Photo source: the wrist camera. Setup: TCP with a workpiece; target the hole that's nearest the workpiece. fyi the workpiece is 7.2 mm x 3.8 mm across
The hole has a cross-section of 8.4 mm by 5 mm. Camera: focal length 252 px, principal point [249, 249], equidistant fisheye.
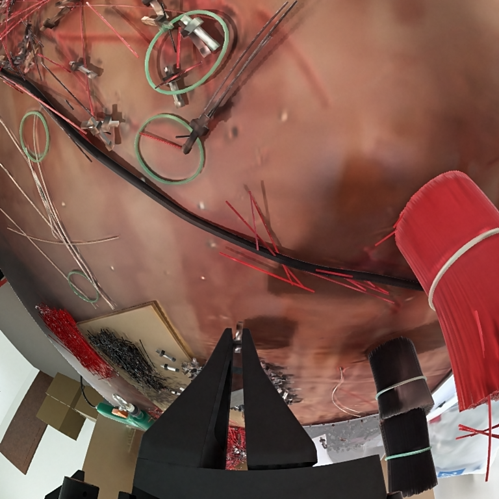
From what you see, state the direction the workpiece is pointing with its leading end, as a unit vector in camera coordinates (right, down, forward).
[-0.09, 0.95, 0.29]
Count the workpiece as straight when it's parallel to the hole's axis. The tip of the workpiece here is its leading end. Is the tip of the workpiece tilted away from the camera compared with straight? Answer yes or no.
no
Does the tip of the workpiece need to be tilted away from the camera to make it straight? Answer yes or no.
yes
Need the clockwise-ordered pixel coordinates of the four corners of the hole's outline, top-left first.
[229, 365], [242, 367], [241, 374], [228, 372]
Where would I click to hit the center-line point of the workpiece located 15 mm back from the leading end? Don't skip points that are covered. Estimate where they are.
[239, 330]
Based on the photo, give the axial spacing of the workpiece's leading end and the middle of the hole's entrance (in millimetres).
23
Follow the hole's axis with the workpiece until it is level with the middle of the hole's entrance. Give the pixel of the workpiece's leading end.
[235, 370]
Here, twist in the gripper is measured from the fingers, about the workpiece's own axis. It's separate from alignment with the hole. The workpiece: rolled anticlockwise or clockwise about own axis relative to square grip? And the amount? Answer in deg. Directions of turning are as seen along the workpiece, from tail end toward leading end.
0°
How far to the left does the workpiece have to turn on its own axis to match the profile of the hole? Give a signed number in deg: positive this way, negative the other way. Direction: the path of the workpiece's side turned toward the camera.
+6
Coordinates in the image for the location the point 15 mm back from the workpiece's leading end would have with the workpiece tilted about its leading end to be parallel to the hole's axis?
[239, 337]
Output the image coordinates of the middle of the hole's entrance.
[235, 370]
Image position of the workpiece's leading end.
[237, 351]
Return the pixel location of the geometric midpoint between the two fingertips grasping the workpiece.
[237, 334]
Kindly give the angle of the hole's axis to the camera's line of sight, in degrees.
27
